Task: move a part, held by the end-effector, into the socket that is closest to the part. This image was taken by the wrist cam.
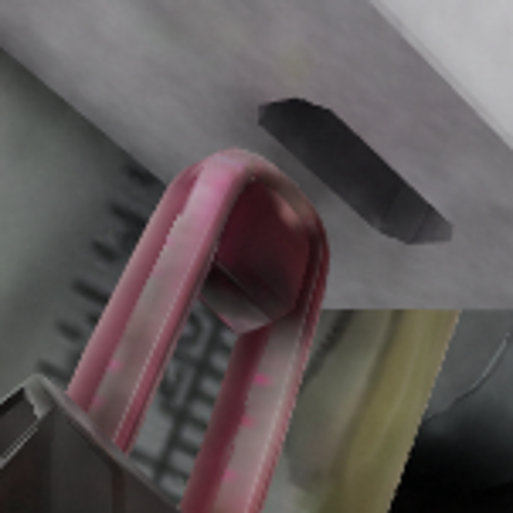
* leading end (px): x=270, y=186
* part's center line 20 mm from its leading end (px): x=214, y=329
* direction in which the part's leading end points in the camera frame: [0.18, -0.70, 0.69]
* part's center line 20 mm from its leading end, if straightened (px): x=172, y=351
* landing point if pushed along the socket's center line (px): x=289, y=156

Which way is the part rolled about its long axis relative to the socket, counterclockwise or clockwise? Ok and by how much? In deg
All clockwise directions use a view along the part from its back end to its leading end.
1° clockwise

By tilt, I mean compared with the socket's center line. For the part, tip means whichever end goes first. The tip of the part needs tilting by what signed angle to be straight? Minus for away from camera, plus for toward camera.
+23°

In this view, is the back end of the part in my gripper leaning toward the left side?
No

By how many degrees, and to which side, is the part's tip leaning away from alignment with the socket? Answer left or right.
7 degrees, left

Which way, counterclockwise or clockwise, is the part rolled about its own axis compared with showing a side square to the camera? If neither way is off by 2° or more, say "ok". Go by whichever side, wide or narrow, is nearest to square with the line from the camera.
clockwise

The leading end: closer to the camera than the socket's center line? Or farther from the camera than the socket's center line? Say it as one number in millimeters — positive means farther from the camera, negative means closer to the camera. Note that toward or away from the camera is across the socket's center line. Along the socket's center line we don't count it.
+4.3

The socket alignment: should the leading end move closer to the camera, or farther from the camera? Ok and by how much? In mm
4.3 mm closer
